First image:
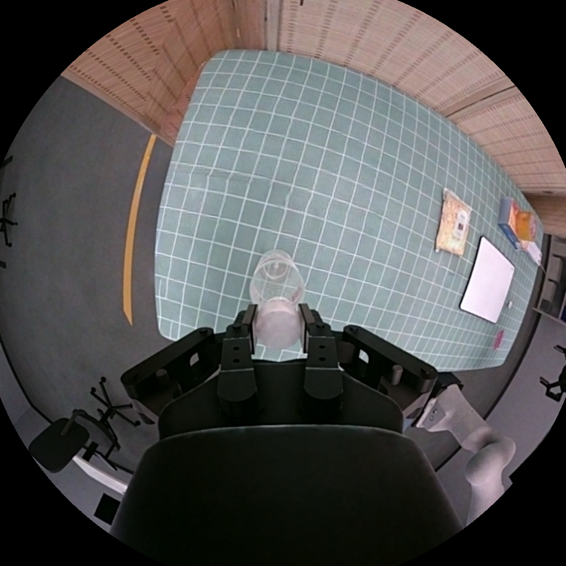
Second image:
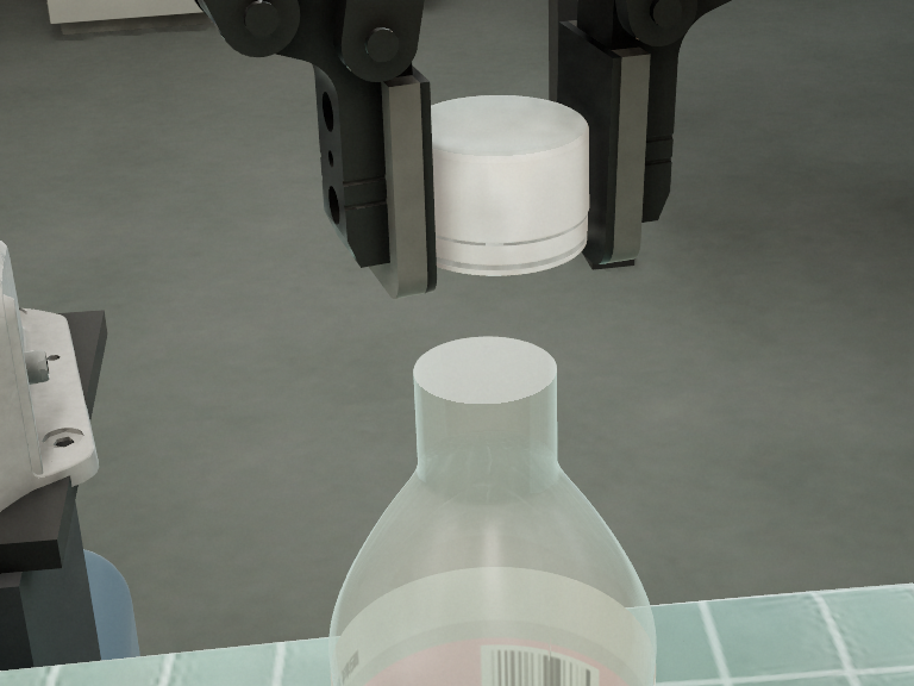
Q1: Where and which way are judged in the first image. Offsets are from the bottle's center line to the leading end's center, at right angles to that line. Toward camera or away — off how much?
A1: 5.0 mm toward the camera.
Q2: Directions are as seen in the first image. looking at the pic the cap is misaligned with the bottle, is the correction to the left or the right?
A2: to the right
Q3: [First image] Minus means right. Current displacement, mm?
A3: 0.8 mm
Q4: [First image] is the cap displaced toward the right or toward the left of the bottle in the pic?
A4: toward the left
